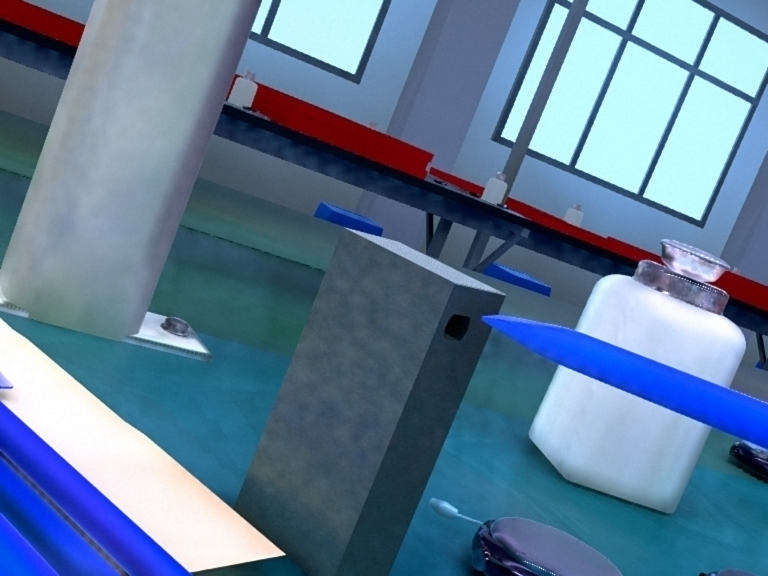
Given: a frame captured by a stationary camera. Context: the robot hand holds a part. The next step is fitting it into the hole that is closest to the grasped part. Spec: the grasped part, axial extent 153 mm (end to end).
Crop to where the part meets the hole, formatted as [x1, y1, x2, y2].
[430, 210, 600, 380]
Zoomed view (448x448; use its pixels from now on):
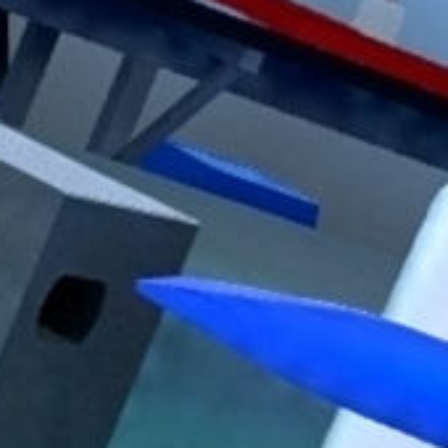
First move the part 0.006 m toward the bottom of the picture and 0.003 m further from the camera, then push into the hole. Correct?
Not yet. Tilt the part's rear end 5° toward the bottom of the picture and 2° nearer to the camera, pivoting on its leading end. Then make that move, and guide it straight in.
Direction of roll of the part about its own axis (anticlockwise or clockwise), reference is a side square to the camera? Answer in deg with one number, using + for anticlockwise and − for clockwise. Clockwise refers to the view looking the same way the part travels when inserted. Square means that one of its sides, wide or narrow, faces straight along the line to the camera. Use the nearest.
14
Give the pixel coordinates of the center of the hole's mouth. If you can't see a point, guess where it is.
(71, 310)
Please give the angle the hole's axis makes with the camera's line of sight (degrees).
57°
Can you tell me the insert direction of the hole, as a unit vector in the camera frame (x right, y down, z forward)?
[-0.70, -0.37, 0.61]
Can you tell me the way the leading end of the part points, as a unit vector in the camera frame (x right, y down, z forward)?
[-0.76, -0.31, 0.57]
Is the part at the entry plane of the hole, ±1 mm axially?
no
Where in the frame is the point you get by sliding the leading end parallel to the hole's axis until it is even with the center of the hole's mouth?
(85, 244)
